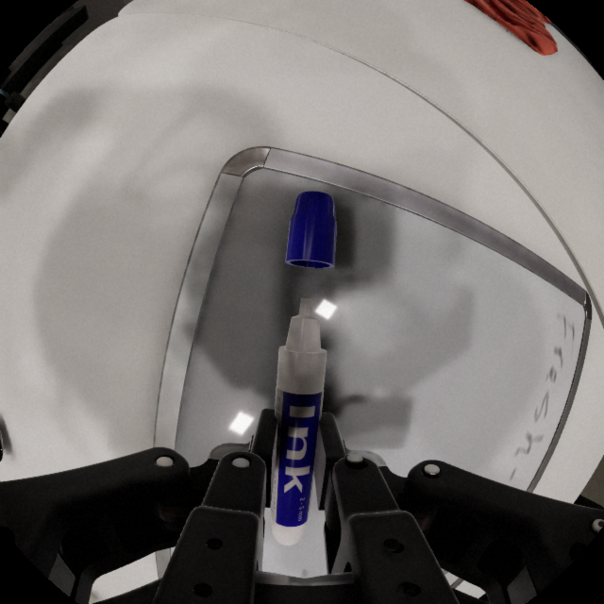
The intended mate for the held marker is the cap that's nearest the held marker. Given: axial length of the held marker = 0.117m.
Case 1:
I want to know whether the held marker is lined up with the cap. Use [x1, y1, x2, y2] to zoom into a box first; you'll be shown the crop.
[190, 230, 380, 420]
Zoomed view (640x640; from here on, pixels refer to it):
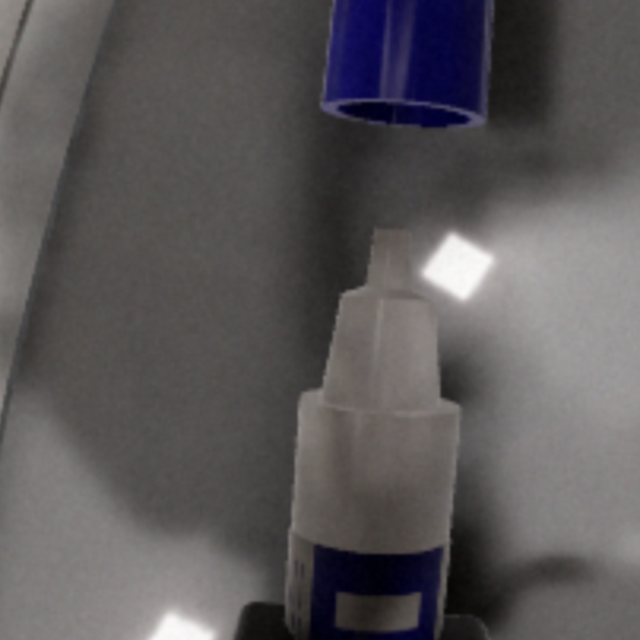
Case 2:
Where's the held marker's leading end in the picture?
[393, 230]
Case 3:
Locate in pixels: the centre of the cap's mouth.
[403, 114]
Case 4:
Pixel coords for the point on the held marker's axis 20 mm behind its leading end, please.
[378, 415]
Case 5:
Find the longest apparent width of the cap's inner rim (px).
134
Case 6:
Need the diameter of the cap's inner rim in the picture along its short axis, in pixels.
21
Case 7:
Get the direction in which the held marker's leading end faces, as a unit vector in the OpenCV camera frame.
[0.08, -1.00, 0.03]
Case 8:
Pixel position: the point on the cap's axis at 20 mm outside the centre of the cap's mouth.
[387, 295]
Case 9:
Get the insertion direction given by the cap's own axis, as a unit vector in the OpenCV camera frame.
[0.09, -1.00, 0.01]
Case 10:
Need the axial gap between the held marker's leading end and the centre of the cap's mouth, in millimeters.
12.9
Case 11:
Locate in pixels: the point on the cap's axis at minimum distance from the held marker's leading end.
[393, 230]
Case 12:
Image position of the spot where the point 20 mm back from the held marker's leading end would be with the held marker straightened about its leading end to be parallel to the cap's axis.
[377, 414]
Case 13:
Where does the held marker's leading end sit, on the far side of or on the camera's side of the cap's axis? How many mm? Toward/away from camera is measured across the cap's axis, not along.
Can't tell exactly from this view: somewhere between 9.0 mm to the camera's side and 1.0 mm to the far side. A closer look or another angle would help.
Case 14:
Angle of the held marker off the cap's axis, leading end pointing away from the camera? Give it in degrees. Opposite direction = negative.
1
